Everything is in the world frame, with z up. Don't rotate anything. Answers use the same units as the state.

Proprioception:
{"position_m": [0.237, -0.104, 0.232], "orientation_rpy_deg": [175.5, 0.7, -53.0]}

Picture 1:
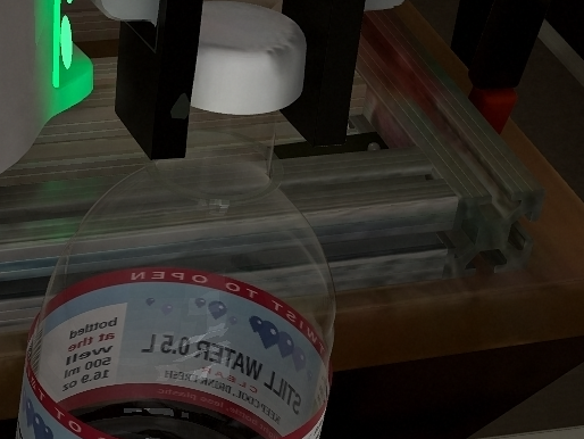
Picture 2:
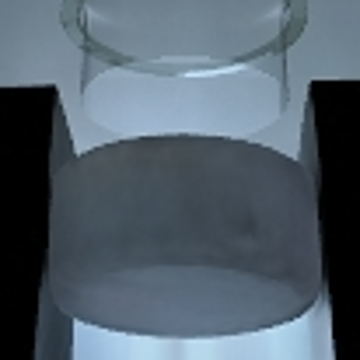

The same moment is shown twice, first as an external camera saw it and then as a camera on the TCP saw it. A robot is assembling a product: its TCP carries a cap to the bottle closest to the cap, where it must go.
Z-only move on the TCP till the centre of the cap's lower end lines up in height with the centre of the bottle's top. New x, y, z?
[0.237, -0.104, 0.223]
